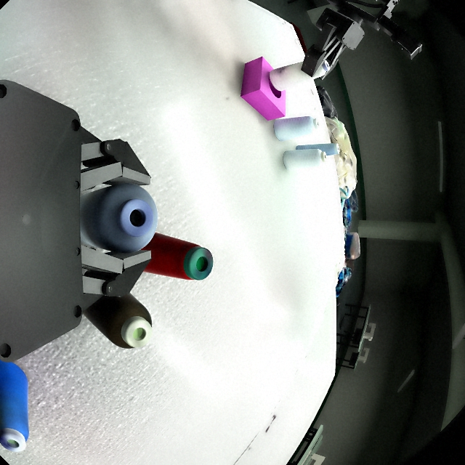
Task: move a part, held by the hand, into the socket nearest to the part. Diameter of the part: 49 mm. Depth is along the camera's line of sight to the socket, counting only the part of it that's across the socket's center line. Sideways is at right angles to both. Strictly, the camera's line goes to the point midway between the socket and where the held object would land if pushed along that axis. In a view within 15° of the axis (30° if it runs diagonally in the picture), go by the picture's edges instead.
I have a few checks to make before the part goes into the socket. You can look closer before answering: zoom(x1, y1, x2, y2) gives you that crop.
zoom(230, 20, 350, 140)
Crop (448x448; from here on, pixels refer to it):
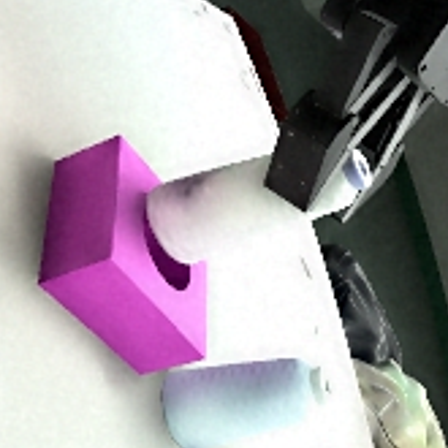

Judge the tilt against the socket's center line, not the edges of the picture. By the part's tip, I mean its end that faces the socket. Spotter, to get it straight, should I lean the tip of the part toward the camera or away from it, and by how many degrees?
Toward the camera, 8°

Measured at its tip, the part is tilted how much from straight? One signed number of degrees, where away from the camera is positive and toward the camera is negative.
+8°

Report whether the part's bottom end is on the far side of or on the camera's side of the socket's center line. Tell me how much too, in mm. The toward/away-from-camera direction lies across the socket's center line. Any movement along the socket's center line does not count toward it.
Can't tell exactly from this view: probably between 15.0 mm to the camera's side and 2.0 mm to the far side. A closer look or another angle would help.

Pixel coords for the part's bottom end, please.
(172, 225)

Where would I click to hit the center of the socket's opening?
(167, 247)

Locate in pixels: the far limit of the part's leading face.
(192, 219)

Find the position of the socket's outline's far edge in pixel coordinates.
(184, 242)

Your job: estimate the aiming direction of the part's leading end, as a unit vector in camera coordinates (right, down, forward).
[-0.68, -0.11, 0.73]

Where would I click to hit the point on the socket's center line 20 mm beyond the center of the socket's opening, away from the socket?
(199, 238)

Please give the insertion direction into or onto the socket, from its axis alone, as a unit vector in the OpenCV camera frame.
[-0.77, -0.05, 0.64]

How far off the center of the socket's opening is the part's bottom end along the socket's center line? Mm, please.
9.7 mm

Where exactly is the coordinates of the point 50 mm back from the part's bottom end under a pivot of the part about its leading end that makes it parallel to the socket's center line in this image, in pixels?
(254, 200)

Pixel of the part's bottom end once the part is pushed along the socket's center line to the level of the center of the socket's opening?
(157, 230)
